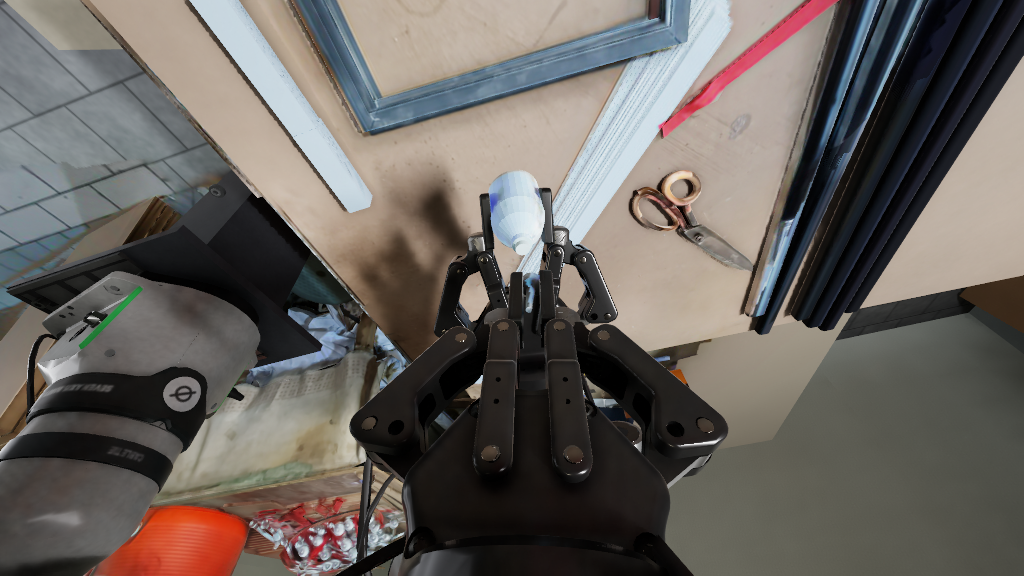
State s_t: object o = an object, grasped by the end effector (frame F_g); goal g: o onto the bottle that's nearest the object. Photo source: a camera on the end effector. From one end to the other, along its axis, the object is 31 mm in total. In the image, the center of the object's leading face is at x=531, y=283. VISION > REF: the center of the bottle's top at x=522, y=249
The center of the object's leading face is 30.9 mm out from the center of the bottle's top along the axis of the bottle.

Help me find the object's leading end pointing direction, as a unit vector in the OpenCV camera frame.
[0.10, -0.40, 0.91]
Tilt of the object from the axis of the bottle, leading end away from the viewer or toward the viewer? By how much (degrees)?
22.0° away
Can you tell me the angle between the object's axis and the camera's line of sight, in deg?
23.2
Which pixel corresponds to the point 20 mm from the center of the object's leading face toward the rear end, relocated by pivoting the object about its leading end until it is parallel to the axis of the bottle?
x=535, y=309
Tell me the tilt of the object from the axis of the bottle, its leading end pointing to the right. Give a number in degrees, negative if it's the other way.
+6.5
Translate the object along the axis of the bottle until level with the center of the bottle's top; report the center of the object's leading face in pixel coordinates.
x=525, y=249
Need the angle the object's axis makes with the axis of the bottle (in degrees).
22.9
